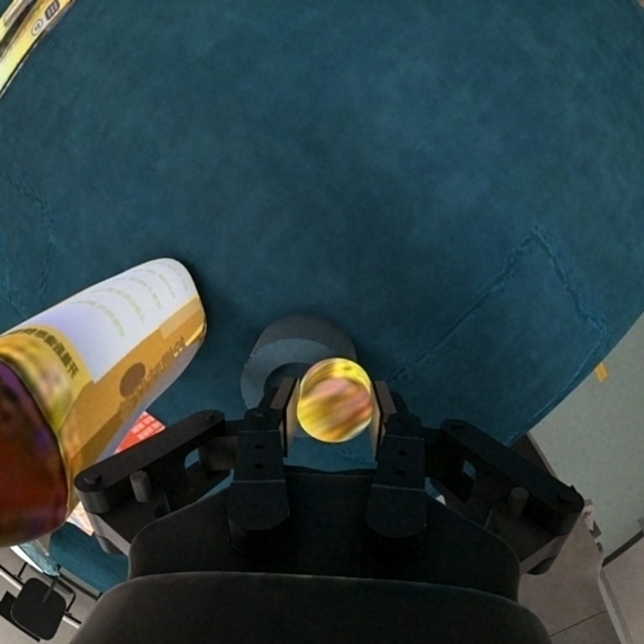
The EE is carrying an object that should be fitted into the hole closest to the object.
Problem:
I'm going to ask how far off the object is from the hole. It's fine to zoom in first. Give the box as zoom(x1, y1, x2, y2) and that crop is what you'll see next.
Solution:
zoom(230, 220, 480, 470)
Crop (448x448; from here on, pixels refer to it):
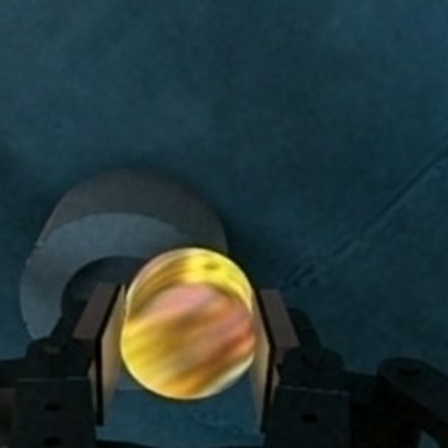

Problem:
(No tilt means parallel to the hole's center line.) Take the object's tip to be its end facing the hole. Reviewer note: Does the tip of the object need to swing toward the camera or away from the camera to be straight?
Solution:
The tip needs to swing 5° toward the camera.

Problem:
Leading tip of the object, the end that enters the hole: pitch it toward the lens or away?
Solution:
Toward the lens

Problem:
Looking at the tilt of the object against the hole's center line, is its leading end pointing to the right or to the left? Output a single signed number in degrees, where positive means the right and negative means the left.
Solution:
1

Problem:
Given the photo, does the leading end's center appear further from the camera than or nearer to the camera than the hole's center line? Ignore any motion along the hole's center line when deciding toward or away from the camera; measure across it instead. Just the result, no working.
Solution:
Nearer

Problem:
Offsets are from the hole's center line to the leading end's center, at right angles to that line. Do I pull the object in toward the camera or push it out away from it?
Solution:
Push it out away from the camera, 14.2 mm.
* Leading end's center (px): (189, 304)
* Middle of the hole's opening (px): (123, 311)
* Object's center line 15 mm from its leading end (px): (187, 332)
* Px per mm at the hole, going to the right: 3.3
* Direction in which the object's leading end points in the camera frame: [0.07, -0.29, 0.96]
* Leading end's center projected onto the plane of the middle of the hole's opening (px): (190, 280)
